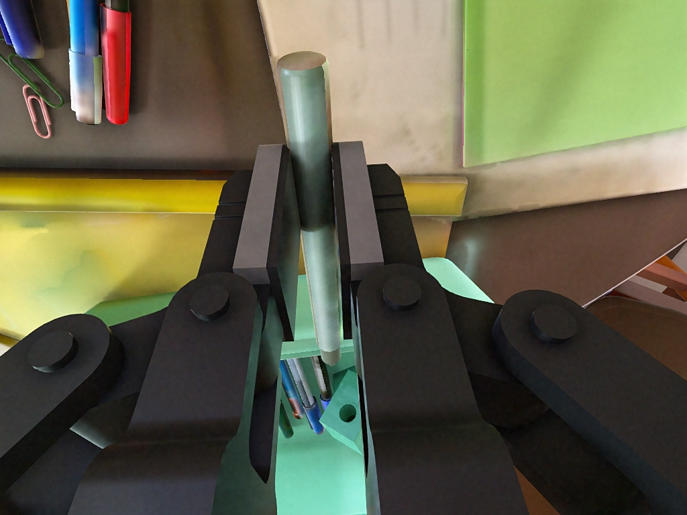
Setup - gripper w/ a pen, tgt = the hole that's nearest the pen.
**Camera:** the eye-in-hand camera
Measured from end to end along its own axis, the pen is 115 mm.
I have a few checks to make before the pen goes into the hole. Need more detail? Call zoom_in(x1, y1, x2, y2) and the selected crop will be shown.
zoom_in(260, 280, 400, 420)
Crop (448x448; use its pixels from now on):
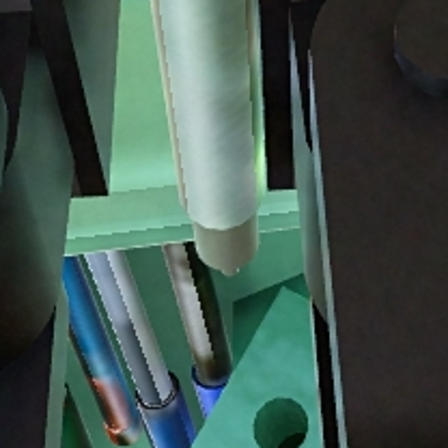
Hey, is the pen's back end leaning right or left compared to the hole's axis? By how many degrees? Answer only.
Right, 7°
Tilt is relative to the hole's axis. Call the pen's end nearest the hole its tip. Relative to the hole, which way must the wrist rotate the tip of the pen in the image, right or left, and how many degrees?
Right, 7 degrees
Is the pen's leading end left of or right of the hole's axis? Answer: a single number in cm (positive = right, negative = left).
0.57
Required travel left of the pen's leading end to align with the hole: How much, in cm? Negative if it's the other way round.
0.57
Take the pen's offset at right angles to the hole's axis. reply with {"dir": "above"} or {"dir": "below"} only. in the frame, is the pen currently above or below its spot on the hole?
{"dir": "below"}
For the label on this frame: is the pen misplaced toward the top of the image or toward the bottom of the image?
Bottom
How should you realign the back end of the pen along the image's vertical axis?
Tilt it down
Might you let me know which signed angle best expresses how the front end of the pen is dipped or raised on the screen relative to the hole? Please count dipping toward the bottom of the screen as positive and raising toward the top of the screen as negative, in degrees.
+7°
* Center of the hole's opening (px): (280, 426)
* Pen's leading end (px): (230, 271)
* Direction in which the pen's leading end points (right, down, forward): [0.02, 0.68, 0.73]
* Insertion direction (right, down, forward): [0.15, 0.57, 0.81]
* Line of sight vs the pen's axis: 27°
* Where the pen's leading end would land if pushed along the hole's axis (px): (312, 438)
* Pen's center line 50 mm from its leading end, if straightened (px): (136, 80)
